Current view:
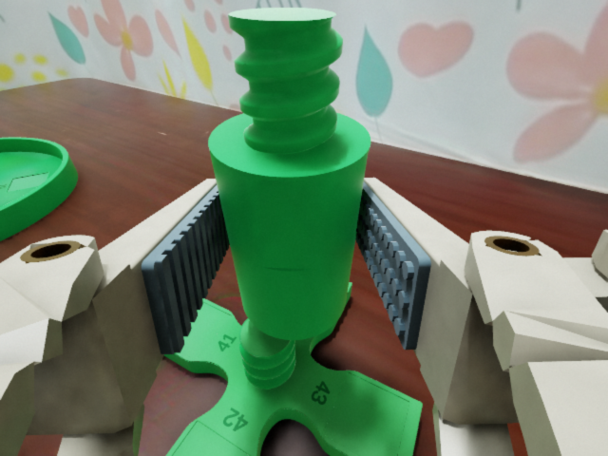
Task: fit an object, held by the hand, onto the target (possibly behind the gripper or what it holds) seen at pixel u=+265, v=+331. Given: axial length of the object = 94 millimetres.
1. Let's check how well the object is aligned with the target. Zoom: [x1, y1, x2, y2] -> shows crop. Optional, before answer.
[120, 120, 450, 450]
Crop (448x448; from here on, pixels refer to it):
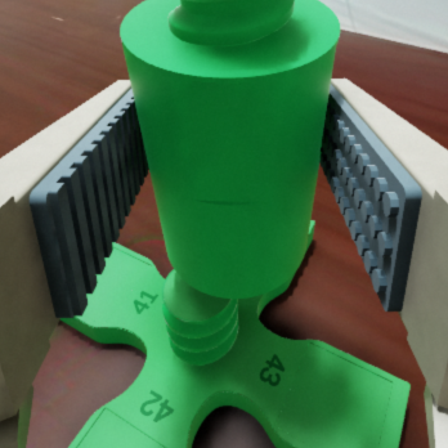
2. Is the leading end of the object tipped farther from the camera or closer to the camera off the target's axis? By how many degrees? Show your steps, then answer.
Leading end at x=236, y=233
50 mm back along its center line: x=232, y=93
If it were straight, that would be at x=233, y=87
The difference has a component of 6.5 px closer to the camera
At about 2.27 px/mm, that's 6.5 / 2.27 = 2.9 mm
Its top leans asin(2.9 / 50) = 3° that way, so its leading end points farther from the camera
=> farther, 3°
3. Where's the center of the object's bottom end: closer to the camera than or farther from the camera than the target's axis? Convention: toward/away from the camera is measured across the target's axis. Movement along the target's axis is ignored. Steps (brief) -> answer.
Leading end at x=236, y=233, target at x=197, y=287
Gap along the axis ≈ 14.1 mm
Pushed straight on, it lands at x=237, y=262
Its miss has a component of 20.6 px farther from the camera
Scale that way ≈ 2.73 px/mm
Offset = 20.6 / 2.73 = 7.5 mm
=> farther
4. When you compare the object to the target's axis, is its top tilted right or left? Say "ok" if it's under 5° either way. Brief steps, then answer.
Leading end at x=236, y=233
50 mm back along its center line: x=232, y=93
If it were straight, that would be at x=233, y=87
The difference has a component of 1.4 px left
At about 4.46 px/mm, that's 1.4 / 4.46 = 0.3 mm
Its top leans asin(0.3 / 50) = 0° that way
=> ok
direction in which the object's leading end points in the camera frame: [0.00, 0.76, 0.66]
